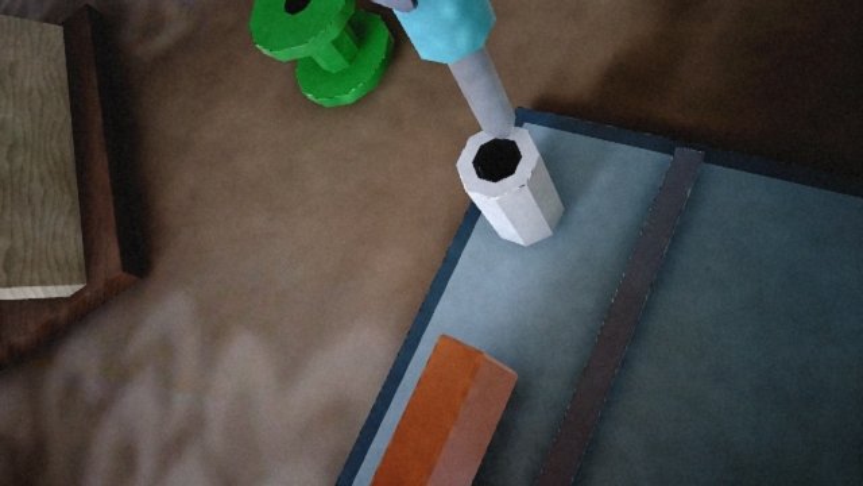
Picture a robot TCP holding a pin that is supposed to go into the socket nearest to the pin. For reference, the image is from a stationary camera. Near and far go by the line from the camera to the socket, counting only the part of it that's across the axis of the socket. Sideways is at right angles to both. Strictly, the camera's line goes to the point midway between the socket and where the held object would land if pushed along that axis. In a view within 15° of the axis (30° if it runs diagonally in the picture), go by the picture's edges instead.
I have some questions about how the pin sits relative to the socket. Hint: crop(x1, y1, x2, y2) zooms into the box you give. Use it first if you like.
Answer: crop(400, 70, 570, 240)
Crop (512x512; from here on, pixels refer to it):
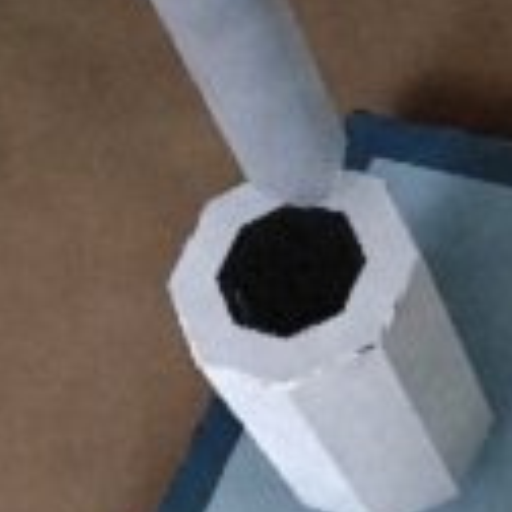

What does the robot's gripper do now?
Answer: Move the pin 5.2 mm left and 5.2 mm toward the camera. Then push it straight in.
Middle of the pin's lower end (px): (309, 183)
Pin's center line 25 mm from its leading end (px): (227, 13)
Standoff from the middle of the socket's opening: 2.7 mm
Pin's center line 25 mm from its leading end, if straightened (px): (222, 15)
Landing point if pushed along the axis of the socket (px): (317, 198)
